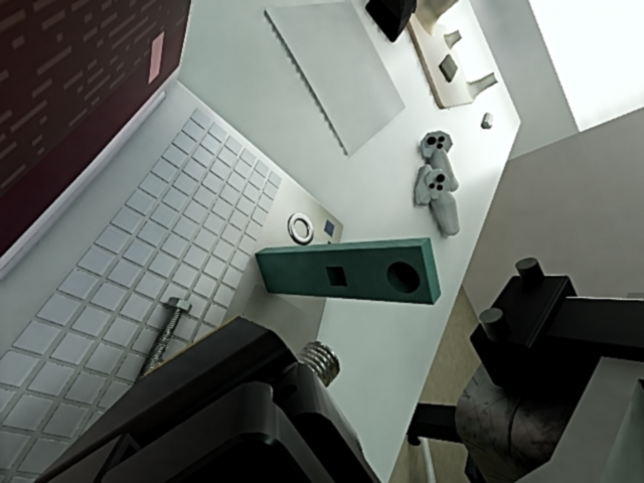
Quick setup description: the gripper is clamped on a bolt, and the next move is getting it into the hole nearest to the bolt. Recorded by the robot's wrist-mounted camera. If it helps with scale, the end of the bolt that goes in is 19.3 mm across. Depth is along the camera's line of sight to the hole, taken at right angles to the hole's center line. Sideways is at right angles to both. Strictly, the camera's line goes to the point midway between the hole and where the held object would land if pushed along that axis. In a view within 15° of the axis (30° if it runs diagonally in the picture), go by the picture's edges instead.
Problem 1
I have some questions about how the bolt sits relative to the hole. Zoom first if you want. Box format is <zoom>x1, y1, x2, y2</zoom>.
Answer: <zoom>260, 180, 460, 380</zoom>
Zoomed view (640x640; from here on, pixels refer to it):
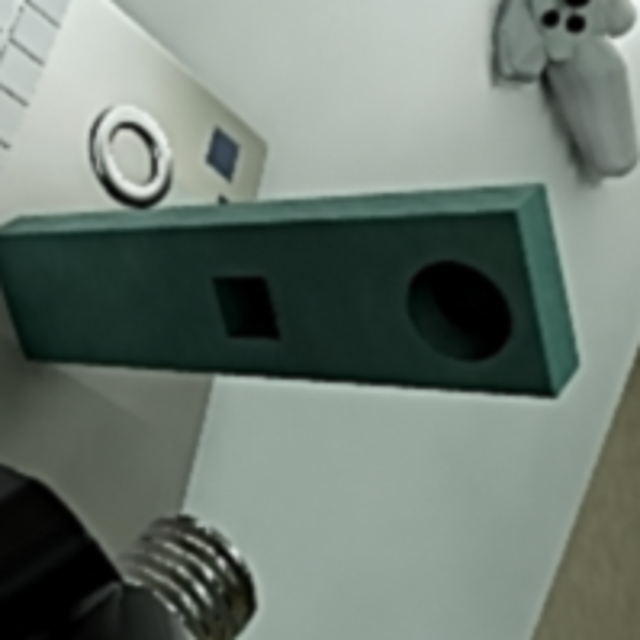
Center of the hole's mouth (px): [457, 312]
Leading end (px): [208, 565]
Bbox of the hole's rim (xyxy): [406, 261, 510, 361]
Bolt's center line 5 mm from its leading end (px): [187, 588]
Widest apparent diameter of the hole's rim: 114 px
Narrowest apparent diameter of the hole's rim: 89 px
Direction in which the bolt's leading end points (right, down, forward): [0.61, -0.41, 0.68]
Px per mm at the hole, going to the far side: 4.0
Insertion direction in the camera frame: [0.59, -0.34, 0.73]
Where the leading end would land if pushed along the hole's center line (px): [455, 310]
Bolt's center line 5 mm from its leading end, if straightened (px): [187, 586]
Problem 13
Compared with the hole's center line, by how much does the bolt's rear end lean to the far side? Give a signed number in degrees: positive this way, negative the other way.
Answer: 5
